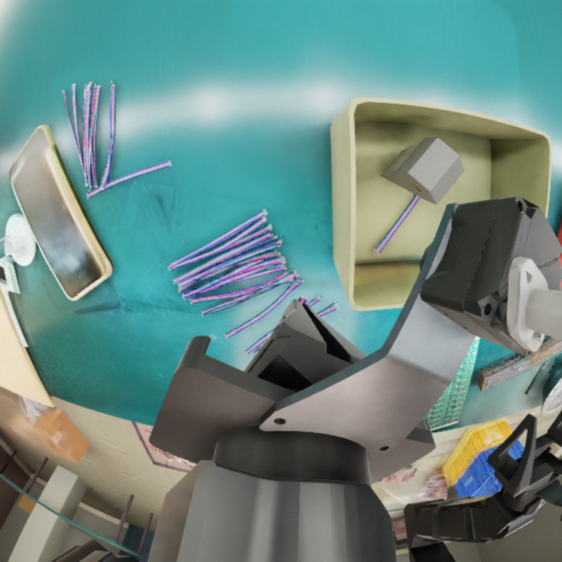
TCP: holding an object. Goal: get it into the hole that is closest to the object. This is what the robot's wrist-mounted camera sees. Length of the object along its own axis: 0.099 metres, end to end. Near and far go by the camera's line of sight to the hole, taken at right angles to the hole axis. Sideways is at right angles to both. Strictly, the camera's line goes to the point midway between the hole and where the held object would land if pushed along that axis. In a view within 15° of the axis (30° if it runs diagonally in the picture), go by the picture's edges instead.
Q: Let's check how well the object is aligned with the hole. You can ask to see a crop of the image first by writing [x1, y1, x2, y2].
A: [260, 150, 450, 340]
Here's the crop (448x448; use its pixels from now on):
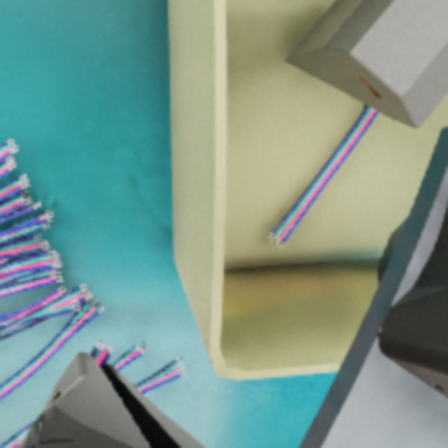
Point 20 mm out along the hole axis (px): [319, 146]
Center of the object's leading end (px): [106, 344]
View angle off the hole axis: 77°
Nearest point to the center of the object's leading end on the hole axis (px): [126, 360]
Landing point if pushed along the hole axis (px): [350, 68]

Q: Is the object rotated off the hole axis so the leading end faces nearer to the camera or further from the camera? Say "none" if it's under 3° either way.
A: Further

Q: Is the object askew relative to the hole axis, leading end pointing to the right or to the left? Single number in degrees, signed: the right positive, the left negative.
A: -10

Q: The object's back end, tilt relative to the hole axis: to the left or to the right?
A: Right
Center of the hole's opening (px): [370, 87]
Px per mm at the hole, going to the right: 4.1
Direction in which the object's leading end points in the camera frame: [0.50, -0.84, -0.21]
